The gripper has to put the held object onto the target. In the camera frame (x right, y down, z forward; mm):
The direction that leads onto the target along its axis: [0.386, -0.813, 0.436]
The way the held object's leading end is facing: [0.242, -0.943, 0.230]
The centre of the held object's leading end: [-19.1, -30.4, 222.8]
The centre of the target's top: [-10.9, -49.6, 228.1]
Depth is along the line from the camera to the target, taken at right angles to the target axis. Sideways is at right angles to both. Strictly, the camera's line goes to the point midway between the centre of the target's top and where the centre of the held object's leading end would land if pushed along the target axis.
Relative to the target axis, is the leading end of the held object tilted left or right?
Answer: left
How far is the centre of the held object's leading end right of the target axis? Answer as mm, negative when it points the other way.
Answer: 1.5
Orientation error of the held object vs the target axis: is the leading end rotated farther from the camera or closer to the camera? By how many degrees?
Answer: closer, 10°
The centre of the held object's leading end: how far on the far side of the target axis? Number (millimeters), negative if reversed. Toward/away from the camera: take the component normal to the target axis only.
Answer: 4.1
